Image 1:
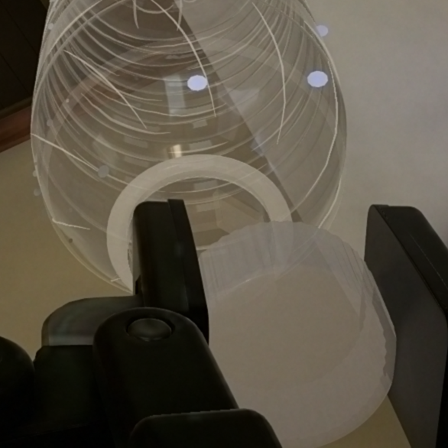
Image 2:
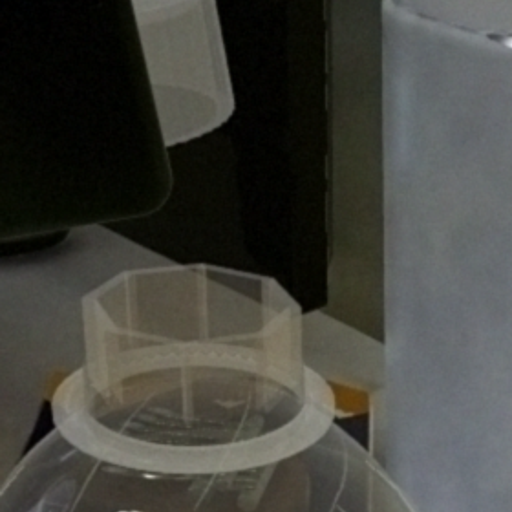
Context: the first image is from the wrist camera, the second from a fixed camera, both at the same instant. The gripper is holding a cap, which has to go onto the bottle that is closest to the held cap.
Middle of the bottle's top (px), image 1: (204, 282)
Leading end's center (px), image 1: (276, 312)
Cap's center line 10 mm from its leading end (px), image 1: (287, 349)
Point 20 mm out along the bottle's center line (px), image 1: (214, 363)
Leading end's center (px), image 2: (99, 117)
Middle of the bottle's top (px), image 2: (193, 302)
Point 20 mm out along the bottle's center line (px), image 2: (186, 132)
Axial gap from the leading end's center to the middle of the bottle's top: 18.9 mm
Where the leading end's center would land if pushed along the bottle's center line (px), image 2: (110, 275)
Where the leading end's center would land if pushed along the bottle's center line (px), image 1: (261, 239)
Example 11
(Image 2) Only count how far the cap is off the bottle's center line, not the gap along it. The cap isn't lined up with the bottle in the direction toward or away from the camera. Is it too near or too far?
Too far
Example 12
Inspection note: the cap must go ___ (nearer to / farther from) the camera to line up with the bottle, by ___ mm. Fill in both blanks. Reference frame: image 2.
Nearer to, 8.1 mm
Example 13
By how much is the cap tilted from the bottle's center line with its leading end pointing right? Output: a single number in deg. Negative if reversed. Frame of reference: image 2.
8
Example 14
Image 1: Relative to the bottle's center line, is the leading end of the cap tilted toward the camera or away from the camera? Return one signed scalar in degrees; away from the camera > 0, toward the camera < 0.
7
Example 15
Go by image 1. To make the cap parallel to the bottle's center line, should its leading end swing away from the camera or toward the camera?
Toward
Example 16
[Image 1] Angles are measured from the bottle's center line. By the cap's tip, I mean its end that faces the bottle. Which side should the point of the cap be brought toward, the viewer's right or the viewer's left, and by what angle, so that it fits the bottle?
The viewer's right, 2°
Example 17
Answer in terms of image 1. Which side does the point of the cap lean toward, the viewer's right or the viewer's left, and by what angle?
The viewer's left, 2°
